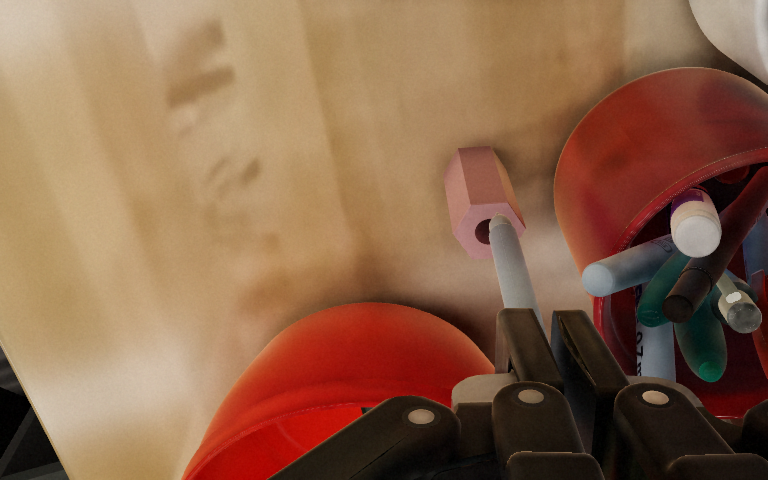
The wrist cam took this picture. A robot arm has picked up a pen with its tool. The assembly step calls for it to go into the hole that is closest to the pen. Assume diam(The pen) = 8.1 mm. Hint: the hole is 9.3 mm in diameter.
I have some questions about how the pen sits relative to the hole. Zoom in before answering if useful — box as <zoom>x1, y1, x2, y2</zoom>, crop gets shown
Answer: <zoom>440, 130, 580, 270</zoom>
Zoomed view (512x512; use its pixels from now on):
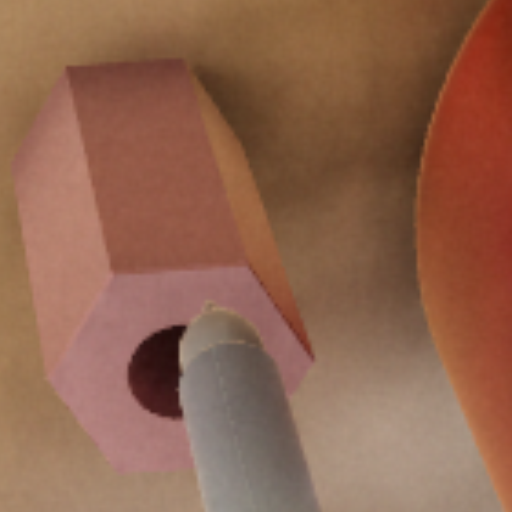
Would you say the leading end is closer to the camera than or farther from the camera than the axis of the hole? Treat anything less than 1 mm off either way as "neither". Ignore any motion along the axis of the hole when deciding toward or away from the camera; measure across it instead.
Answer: Closer
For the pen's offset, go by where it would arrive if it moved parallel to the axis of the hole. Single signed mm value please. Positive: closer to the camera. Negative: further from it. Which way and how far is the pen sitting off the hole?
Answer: 8
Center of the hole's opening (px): (181, 372)
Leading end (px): (208, 302)
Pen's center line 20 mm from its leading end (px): (240, 425)
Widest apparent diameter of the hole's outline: 109 px
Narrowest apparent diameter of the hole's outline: 93 px
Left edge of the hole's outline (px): (128, 386)
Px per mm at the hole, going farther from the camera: 10.1
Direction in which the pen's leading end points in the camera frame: [0.01, -0.50, 0.87]
